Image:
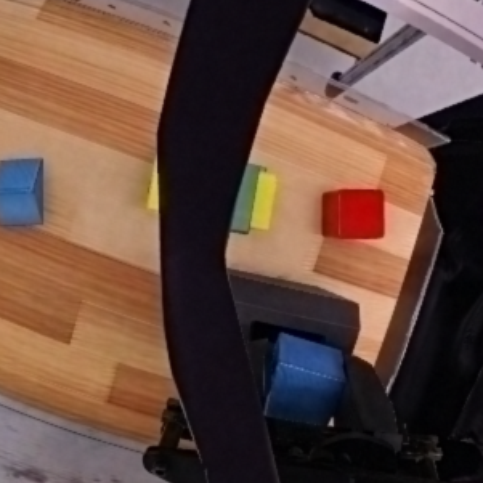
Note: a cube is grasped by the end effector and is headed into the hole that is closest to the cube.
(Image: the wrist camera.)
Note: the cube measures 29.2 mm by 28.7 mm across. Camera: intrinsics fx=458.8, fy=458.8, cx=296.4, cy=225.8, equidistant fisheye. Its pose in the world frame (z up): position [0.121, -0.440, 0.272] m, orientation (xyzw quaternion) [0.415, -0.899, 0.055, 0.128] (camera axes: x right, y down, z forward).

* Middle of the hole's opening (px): (282, 357)
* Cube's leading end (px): (300, 367)
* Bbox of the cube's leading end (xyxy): [260, 330, 341, 401]
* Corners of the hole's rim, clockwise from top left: (251, 319), (326, 335), (310, 392), (241, 377)
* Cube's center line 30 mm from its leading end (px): (302, 401)
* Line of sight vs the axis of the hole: 35 degrees
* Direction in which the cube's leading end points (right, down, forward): [-0.01, -0.16, 0.99]
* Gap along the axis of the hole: 8.0 mm
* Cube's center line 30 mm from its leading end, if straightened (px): (294, 409)
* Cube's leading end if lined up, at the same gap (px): (280, 367)
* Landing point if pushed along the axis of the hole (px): (301, 357)
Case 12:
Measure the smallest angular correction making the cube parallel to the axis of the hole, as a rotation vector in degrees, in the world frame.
[-10, -3, 1]
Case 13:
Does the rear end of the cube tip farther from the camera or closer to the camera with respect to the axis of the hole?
Closer
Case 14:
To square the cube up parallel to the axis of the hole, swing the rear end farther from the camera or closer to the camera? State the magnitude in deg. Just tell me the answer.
Farther, 9 degrees
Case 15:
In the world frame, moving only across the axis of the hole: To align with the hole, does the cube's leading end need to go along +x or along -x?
+x
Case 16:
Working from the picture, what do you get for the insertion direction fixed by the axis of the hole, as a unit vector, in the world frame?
[0.00, -0.46, -0.89]
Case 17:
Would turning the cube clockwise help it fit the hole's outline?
No.
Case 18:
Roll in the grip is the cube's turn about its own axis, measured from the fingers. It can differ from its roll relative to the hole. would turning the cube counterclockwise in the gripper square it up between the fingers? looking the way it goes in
yes
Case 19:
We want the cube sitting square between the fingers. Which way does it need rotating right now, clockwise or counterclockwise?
It needs rotating counterclockwise, by 9°.
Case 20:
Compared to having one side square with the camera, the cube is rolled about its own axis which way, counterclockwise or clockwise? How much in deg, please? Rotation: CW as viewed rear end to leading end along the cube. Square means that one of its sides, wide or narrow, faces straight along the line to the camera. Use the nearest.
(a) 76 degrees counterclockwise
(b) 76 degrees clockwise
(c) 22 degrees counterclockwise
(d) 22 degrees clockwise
d
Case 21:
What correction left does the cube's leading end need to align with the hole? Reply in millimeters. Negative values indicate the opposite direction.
9.1
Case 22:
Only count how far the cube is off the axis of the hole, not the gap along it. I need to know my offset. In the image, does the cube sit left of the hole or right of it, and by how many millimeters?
Right of it, 9.1 mm
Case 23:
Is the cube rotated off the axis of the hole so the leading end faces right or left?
Left
